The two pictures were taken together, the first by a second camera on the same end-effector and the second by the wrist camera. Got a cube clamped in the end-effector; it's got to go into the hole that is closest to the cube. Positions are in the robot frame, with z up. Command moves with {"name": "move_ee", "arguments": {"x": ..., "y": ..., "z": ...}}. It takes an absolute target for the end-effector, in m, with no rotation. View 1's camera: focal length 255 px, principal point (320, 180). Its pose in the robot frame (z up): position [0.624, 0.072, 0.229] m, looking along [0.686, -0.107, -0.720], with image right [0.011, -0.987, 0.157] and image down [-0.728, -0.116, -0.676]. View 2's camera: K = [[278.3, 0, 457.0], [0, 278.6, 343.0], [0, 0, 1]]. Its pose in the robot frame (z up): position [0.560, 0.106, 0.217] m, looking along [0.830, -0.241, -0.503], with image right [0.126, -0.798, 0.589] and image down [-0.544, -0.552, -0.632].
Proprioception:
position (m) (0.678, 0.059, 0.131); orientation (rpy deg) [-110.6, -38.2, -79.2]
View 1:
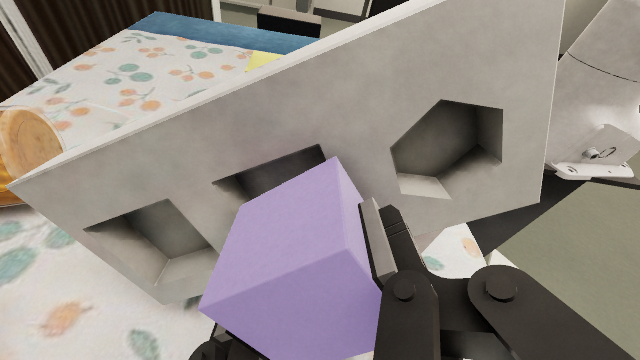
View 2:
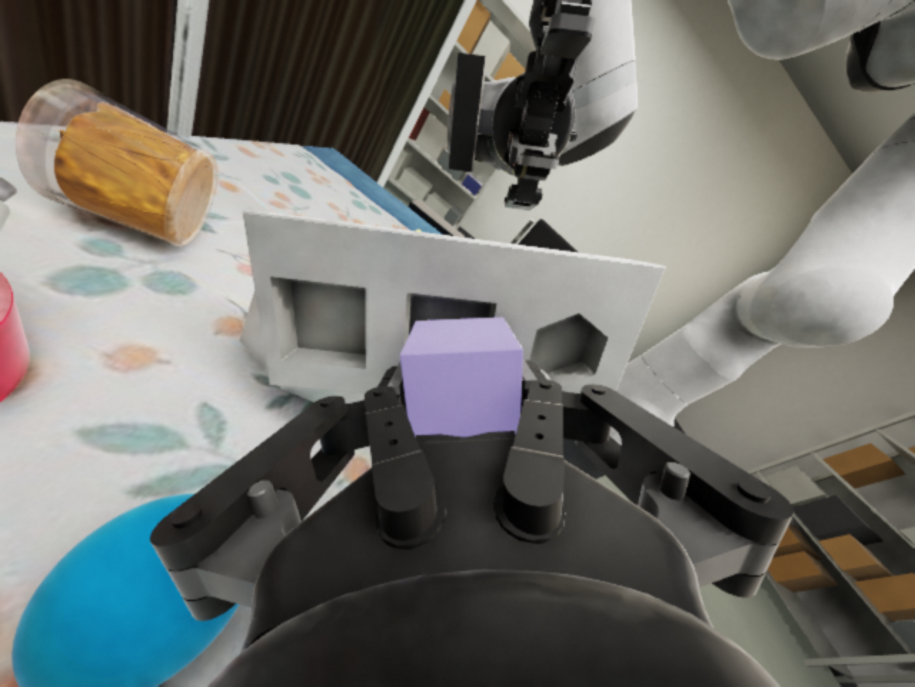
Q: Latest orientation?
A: [-110.6, -38.2, -79.2]
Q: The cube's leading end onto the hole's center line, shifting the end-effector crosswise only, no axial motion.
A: {"name": "move_ee", "arguments": {"x": 0.679, "y": 0.072, "z": 0.135}}
